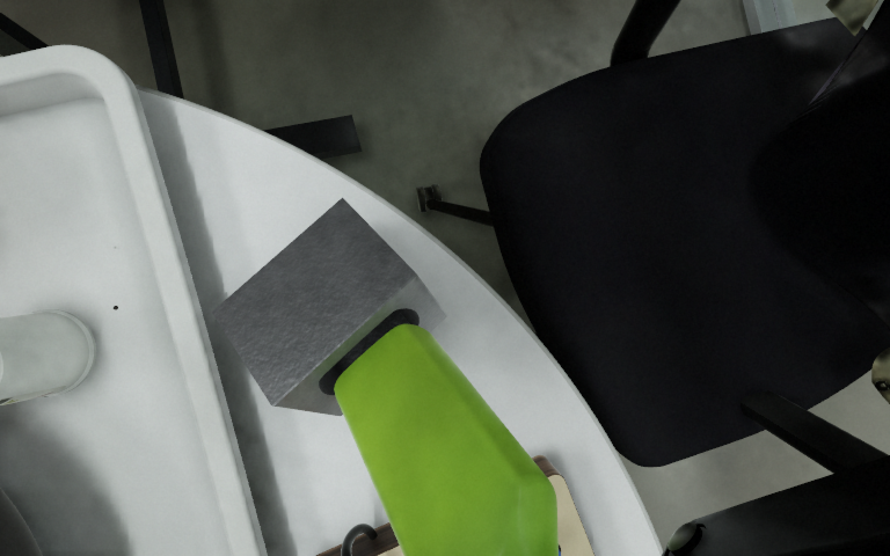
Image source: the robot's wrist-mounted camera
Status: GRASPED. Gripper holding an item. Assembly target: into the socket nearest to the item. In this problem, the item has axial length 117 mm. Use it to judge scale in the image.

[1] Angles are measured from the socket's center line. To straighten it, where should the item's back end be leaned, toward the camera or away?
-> It should be leaned away from the camera.

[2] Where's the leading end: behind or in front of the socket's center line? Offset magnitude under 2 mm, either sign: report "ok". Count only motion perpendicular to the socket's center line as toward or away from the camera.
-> ok

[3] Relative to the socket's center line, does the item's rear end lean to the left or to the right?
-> left

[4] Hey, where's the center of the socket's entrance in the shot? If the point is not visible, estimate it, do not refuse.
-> [372, 352]

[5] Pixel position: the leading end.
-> [387, 368]

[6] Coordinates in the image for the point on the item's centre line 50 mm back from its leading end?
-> [444, 463]

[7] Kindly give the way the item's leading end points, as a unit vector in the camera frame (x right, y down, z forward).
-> [-0.46, -0.44, 0.77]

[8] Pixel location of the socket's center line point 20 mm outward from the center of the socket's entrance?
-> [402, 389]

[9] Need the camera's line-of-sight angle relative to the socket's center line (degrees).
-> 67 deg

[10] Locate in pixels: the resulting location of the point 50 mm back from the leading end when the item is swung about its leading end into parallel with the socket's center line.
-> [470, 470]

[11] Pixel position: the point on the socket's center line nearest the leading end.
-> [385, 369]

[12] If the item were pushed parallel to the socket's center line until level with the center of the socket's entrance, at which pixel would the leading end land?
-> [374, 352]
